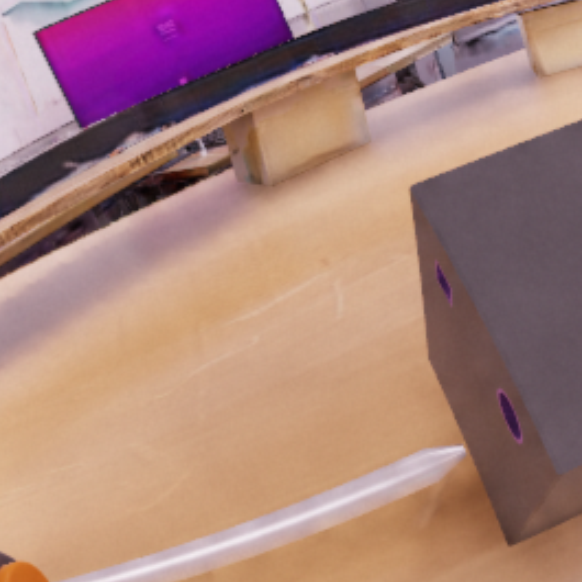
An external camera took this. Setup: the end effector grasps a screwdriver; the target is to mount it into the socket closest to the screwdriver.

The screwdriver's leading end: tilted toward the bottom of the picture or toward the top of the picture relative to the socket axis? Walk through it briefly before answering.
Leading end at (464, 449)
30 mm back along its center line: (239, 542)
If it were straight, that would be at (236, 534)
The difference has a component of 8.6 px toward the bottom of the picture
At about 7.84 px/mm, that's 8.6 / 7.84 = 1.1 mm
Its tail end leans asin(1.1 / 30) = 2° that way, so its leading end points toward the top of the picture
=> up
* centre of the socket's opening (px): (509, 416)
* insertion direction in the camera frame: [0.92, -0.37, -0.13]
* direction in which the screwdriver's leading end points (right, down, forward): [0.91, -0.41, -0.13]
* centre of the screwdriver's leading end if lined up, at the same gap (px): (460, 437)
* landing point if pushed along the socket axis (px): (513, 428)
